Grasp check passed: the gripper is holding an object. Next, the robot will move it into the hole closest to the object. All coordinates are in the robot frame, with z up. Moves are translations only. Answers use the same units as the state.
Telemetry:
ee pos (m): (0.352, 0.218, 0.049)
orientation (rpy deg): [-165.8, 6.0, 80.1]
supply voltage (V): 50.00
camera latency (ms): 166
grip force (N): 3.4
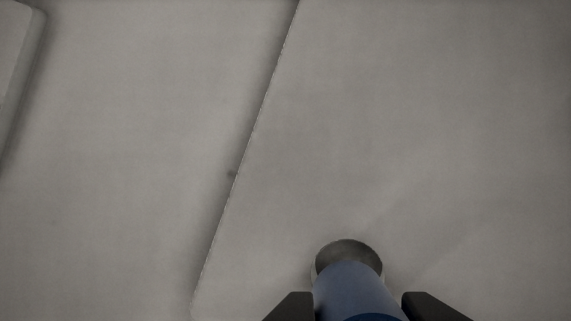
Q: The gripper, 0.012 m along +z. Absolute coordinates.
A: (0.352, 0.218, 0.061)
